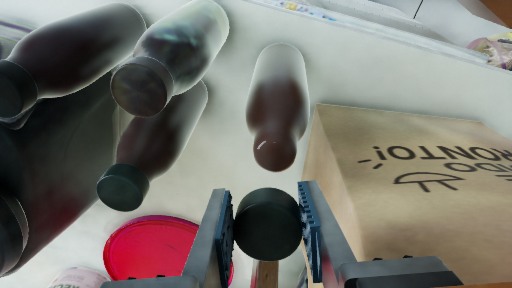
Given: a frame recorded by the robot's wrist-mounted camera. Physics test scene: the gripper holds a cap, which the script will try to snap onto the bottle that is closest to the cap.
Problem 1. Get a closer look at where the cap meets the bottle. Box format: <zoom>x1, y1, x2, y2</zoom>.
<zoom>190, 90, 370, 270</zoom>
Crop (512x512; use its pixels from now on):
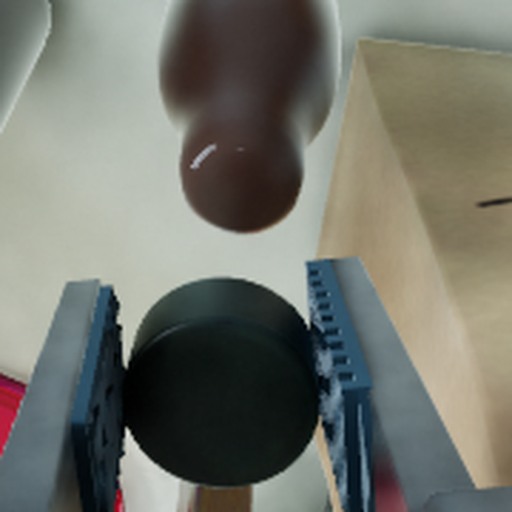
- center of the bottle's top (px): [240, 192]
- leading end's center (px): [224, 357]
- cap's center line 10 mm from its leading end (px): [221, 390]
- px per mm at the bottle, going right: 4.8
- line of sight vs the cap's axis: 32 degrees
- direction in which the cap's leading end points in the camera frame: [0.09, -0.33, 0.94]
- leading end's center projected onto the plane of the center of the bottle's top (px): [233, 209]
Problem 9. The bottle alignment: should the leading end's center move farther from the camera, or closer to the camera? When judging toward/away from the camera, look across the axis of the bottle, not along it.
closer
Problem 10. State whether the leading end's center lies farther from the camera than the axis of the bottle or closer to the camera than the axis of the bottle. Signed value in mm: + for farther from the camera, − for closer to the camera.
4.4
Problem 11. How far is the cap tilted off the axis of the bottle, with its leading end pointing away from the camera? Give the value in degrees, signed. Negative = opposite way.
11
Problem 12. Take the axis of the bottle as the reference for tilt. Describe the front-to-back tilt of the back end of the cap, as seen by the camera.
Leaning toward the camera
